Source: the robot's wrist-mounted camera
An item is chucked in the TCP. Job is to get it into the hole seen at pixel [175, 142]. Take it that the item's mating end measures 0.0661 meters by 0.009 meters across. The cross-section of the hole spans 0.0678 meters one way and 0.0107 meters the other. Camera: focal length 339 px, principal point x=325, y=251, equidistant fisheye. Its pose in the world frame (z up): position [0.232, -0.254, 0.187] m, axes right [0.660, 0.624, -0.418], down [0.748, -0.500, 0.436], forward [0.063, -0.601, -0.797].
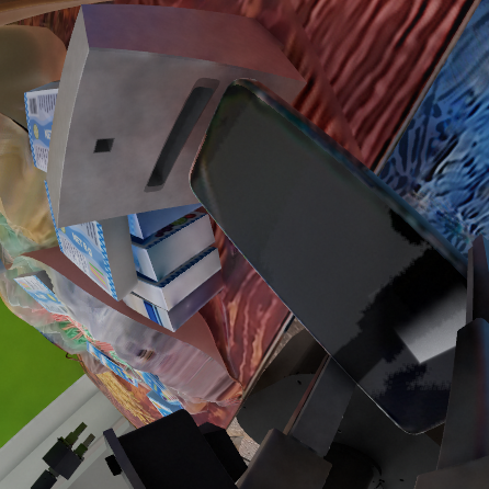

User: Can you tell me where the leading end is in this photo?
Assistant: x=210, y=130
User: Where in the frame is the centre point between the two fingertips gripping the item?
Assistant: x=405, y=323
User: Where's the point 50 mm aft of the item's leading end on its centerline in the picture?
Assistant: x=284, y=205
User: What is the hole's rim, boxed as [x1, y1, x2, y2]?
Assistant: [146, 86, 215, 187]
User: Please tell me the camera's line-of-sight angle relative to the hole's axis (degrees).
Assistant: 52°
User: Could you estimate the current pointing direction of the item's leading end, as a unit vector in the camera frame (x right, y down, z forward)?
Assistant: [-0.70, -0.71, 0.08]
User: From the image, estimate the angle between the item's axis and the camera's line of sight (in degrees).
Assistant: 57°
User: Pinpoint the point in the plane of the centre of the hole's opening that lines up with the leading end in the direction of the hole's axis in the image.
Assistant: x=202, y=115
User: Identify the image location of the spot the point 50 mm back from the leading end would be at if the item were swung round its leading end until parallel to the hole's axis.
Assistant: x=260, y=220
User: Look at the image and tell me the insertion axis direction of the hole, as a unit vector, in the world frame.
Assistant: [-0.96, 0.00, -0.28]
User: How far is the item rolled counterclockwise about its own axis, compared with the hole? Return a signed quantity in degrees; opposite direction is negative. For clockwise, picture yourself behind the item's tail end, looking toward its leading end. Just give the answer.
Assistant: +1
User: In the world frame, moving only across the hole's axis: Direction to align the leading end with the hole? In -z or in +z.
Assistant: +z
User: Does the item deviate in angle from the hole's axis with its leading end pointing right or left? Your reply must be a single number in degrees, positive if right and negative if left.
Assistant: -13
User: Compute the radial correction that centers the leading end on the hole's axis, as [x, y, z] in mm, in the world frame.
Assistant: [-2.0, -17.5, 7.1]
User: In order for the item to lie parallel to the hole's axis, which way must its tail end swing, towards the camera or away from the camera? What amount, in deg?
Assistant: towards, 2°
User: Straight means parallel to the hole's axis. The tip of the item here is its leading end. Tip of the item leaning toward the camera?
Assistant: Yes
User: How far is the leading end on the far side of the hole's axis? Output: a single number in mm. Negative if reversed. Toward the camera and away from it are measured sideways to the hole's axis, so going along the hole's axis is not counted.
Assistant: -8
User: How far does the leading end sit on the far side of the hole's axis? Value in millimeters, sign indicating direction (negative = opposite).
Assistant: -8
